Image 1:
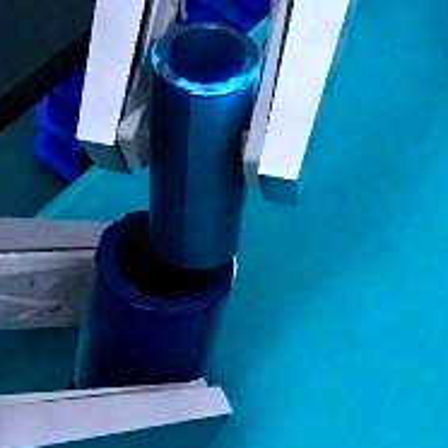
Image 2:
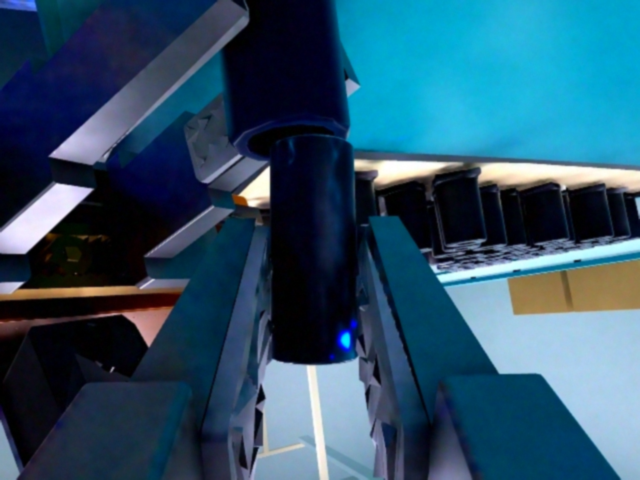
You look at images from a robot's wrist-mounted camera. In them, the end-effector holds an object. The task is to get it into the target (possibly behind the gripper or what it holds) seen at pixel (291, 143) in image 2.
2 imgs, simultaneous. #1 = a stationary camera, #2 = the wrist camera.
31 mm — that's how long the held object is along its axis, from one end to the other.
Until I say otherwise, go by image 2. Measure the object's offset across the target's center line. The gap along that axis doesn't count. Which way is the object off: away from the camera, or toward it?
toward

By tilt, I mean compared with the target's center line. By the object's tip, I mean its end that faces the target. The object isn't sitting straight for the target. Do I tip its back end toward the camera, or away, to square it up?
Toward

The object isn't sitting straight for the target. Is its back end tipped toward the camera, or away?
Away

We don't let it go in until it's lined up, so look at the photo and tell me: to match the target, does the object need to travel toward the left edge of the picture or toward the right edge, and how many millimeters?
Toward the left edge, 3 mm

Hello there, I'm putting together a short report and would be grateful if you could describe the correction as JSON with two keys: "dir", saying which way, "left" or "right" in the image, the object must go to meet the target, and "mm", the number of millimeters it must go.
{"dir": "left", "mm": 3}

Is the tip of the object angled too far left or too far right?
Too far right
